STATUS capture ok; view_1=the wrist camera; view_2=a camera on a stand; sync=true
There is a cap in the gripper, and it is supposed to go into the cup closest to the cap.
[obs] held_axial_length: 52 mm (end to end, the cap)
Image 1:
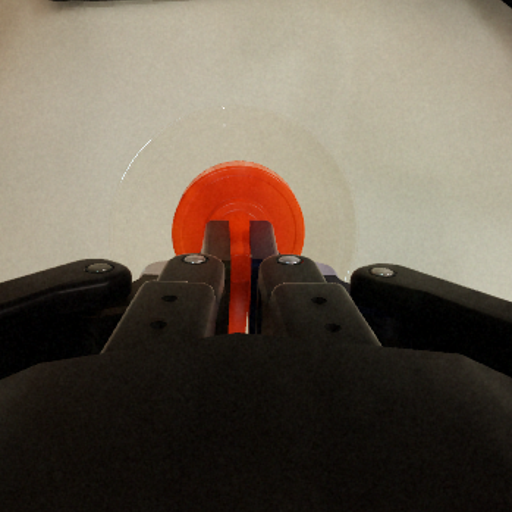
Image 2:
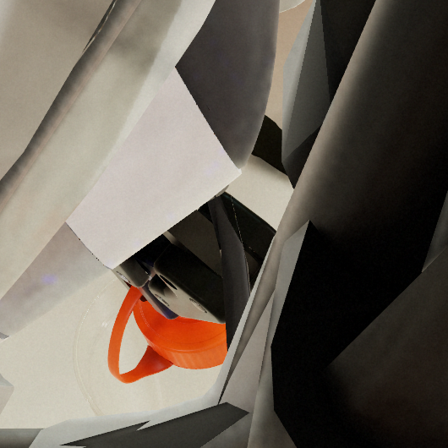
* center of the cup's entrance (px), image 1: [235, 221]
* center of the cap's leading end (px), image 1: [238, 227]
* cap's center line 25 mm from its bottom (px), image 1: [238, 245]
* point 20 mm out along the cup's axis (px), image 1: [235, 212]
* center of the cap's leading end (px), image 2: [200, 312]
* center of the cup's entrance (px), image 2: [210, 346]
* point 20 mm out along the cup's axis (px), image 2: [209, 308]
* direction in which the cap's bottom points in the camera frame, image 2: [0.24, 0.47, 0.85]
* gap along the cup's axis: 23.3 mm
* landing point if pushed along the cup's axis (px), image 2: [201, 357]
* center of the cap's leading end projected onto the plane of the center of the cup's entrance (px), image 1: [237, 237]
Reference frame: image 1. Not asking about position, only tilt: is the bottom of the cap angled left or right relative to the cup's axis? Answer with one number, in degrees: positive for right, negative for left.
0
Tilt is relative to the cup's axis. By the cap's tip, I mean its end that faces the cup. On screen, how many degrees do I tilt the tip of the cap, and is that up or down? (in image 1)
20°, down
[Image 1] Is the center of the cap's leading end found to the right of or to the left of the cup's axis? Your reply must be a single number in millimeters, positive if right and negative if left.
1.1
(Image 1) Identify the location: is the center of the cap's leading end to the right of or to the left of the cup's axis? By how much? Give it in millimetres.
right, 1.1 mm
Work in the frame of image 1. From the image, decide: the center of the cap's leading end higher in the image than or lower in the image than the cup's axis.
lower
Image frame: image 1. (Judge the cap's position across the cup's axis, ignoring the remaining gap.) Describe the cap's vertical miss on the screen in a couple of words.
Too far down
